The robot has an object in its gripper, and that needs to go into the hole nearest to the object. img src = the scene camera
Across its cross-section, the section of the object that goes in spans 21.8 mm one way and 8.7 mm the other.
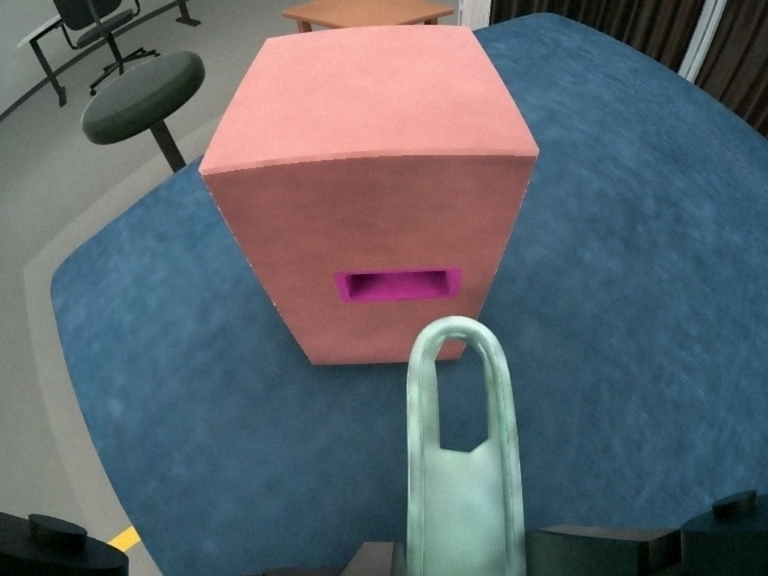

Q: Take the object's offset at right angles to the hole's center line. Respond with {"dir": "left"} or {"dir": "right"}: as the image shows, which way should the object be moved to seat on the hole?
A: {"dir": "left"}
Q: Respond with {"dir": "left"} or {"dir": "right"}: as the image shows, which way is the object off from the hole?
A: {"dir": "right"}
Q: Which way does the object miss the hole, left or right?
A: right
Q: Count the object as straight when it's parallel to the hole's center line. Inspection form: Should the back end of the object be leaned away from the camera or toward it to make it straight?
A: The back end should be leaned 2° away from the camera.
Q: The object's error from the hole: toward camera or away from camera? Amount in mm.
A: Toward camera, 1 mm.
